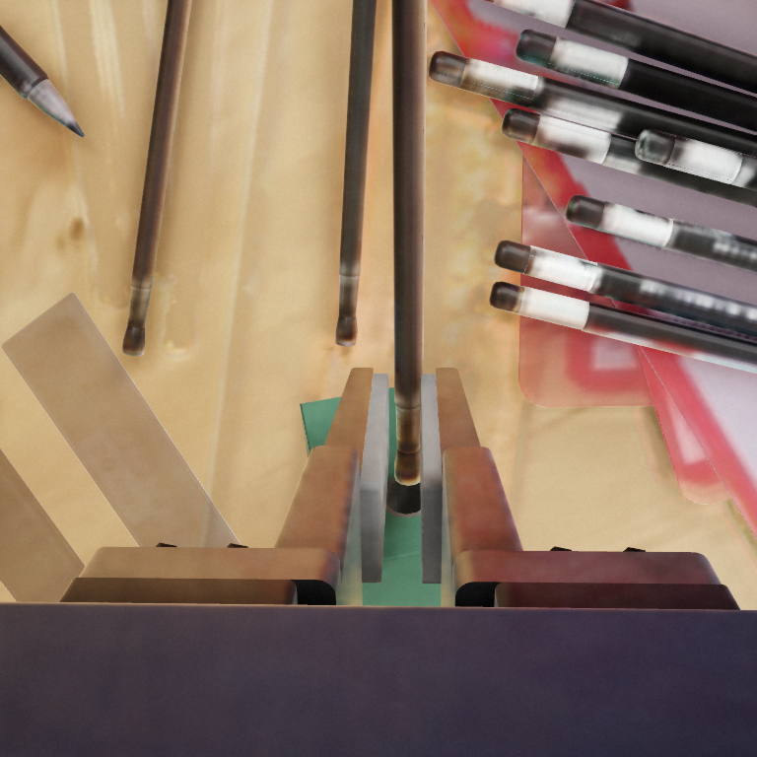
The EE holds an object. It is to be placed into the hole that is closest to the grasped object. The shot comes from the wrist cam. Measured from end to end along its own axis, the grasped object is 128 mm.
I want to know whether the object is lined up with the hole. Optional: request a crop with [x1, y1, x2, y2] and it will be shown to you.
[310, 370, 490, 550]
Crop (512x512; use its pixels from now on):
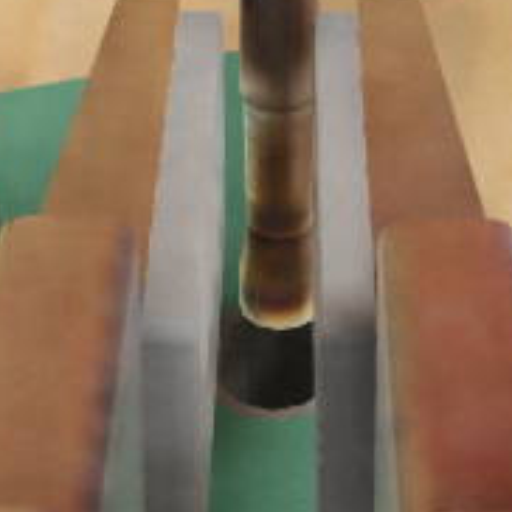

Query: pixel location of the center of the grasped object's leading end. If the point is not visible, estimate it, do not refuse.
x=279, y=304

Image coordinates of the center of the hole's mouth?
x=274, y=359

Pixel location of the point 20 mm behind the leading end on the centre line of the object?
x=280, y=78

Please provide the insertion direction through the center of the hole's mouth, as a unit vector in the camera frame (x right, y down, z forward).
[0.04, 0.71, 0.70]

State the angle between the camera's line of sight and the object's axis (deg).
52 deg

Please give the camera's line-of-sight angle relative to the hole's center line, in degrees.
38 deg

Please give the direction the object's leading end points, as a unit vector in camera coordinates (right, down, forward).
[0.02, 0.85, 0.52]

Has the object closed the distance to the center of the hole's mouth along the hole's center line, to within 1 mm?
no

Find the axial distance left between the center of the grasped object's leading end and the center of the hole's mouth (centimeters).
0.40 cm

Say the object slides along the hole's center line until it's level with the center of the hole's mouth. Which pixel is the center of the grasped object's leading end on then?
x=280, y=338

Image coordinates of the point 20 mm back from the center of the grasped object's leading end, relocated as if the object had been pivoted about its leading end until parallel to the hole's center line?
x=275, y=120

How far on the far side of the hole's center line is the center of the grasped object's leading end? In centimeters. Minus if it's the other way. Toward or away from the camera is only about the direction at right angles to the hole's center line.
0.20

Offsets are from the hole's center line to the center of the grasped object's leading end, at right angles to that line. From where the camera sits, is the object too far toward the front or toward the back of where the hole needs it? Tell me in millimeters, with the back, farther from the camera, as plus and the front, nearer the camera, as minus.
+2.0 mm

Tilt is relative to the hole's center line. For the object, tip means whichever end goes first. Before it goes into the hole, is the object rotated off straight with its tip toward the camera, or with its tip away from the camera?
It's rotated with its tip toward the camera.

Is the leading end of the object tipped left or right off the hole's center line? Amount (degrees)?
left, 1 deg

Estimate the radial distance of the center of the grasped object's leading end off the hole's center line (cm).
0.21 cm
